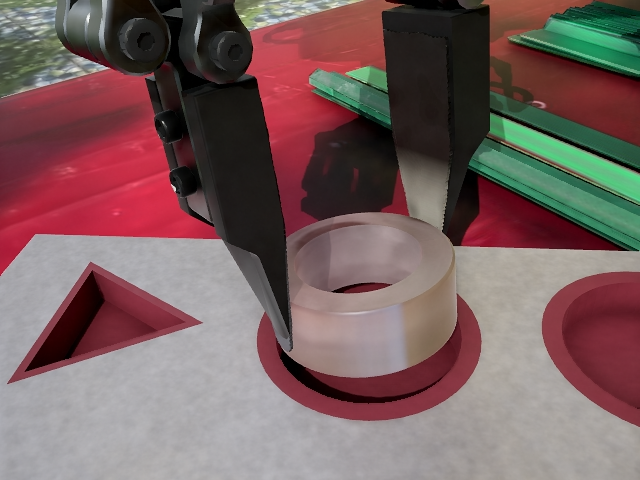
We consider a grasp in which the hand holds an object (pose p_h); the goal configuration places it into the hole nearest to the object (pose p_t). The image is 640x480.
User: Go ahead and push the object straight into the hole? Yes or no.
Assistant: No. Tilt the object's top 5° to the right and 5° toward the viewer, pivoting on its lower end. Then guide it straight in.
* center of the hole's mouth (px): (367, 330)
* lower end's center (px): (365, 316)
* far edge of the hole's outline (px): (366, 273)
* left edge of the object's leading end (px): (276, 323)
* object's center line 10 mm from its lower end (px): (360, 281)
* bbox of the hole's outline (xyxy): [276, 273, 461, 403]
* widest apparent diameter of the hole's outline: 186 px
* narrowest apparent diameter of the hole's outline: 130 px
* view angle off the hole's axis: 46°
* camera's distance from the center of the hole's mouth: 15.1 cm
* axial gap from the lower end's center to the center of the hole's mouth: 4.3 mm
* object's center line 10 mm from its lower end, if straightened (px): (364, 283)
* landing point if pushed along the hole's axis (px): (365, 330)
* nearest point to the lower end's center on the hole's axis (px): (367, 317)
